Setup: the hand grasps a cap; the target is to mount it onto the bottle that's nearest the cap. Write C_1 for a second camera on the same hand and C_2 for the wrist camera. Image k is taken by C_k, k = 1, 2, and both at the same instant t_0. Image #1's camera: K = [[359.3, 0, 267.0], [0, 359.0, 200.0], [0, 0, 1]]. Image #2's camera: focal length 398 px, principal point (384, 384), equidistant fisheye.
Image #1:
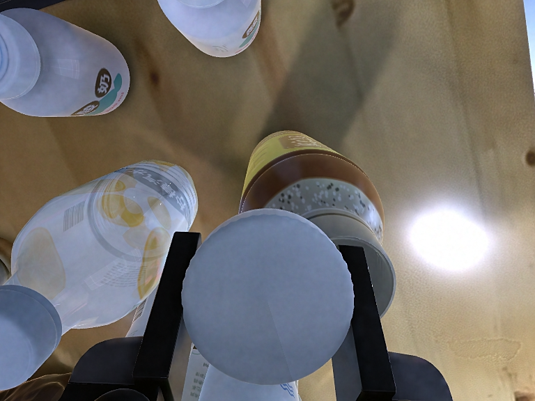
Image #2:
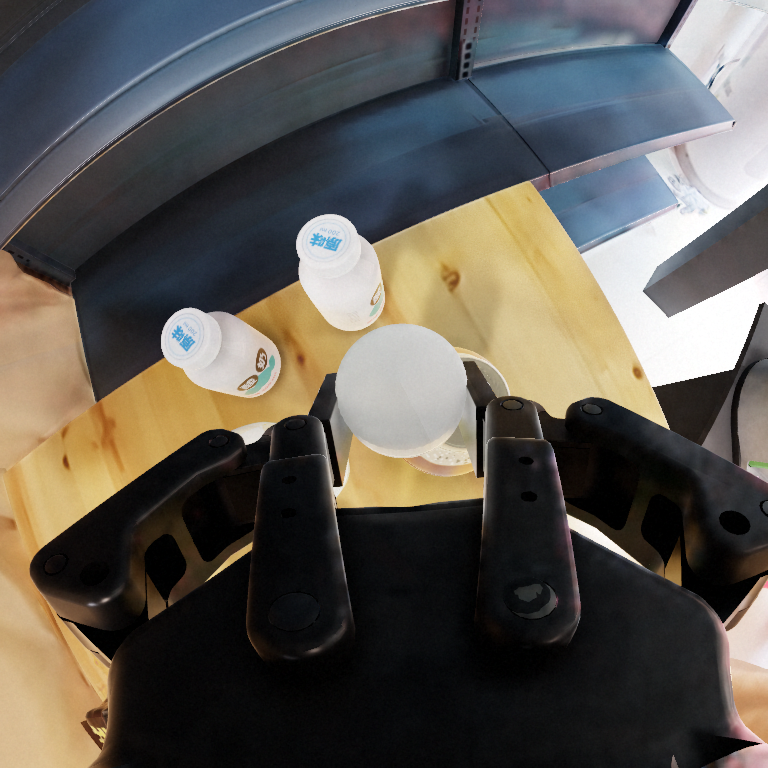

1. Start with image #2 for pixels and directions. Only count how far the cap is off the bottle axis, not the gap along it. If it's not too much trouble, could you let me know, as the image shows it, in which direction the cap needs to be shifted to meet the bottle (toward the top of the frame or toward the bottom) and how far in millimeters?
Toward the bottom of the frame, 1.3 mm

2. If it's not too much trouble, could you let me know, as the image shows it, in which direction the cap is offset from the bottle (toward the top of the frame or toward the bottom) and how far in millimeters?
Toward the top of the frame, 1.3 mm

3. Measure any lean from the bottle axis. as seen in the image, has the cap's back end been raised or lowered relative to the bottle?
it's been raised.

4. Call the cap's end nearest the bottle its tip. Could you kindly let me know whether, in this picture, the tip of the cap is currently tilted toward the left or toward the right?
The tip is tilted toward the right.

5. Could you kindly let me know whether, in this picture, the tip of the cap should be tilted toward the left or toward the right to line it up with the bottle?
The tip should be tilted toward the left.

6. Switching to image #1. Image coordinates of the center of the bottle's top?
(339, 287)

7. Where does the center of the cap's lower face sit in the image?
(267, 282)

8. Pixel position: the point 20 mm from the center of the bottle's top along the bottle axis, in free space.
(358, 330)

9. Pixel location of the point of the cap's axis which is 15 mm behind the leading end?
(267, 301)

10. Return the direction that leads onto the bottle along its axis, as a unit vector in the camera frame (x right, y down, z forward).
[-0.02, -0.25, 0.97]

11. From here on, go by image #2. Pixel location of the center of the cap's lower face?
(403, 397)

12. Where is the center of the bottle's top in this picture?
(465, 402)

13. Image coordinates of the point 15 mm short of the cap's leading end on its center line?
(400, 383)

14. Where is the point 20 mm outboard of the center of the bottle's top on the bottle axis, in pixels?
(474, 397)

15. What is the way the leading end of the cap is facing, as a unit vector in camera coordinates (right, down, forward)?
[0.10, 0.31, 0.94]

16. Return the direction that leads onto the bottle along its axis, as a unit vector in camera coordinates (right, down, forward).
[0.06, 0.12, 0.99]

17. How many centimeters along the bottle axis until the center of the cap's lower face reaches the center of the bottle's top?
0.53 cm

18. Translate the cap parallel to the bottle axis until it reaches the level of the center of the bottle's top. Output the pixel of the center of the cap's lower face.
(403, 399)

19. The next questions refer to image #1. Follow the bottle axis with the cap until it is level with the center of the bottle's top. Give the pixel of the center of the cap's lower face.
(267, 273)

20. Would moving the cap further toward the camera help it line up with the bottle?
No

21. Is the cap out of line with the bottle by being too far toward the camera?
Yes
